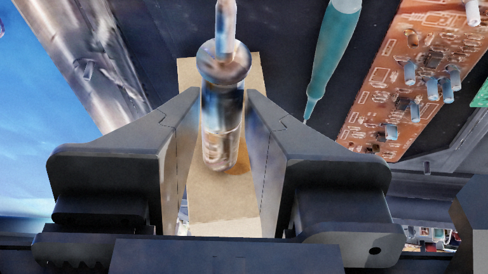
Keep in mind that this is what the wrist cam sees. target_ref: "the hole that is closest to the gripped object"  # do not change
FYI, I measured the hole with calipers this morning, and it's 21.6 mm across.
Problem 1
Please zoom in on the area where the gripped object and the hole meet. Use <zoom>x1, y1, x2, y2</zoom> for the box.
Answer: <zoom>140, 70, 290, 220</zoom>
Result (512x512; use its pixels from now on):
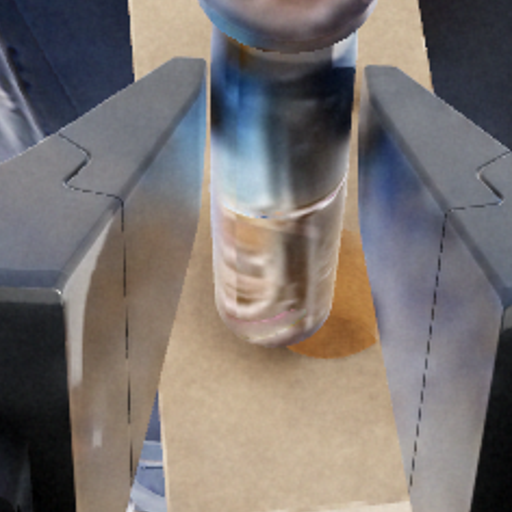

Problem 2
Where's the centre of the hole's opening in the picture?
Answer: (327, 291)

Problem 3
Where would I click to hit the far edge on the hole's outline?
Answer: (326, 226)

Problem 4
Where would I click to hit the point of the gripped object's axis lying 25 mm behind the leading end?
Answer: (277, 217)

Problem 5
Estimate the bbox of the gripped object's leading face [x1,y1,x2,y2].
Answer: [215, 247, 332, 351]

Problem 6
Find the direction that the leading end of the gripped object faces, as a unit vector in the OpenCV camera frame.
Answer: [-0.06, 0.47, 0.88]

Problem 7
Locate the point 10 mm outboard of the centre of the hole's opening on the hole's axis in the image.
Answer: (328, 261)

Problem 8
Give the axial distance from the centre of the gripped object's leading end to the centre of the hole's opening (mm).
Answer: 2

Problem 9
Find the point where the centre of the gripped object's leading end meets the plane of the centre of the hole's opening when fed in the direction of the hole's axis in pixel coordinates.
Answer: (274, 303)

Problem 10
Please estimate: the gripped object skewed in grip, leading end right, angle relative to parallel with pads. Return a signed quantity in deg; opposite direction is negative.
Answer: 0

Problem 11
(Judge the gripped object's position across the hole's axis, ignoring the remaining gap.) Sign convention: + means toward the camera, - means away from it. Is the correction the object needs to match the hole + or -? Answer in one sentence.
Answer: The correction is -.

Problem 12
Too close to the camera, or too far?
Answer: Too close.

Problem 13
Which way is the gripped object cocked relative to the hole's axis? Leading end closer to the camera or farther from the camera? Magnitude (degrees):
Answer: 0 deg
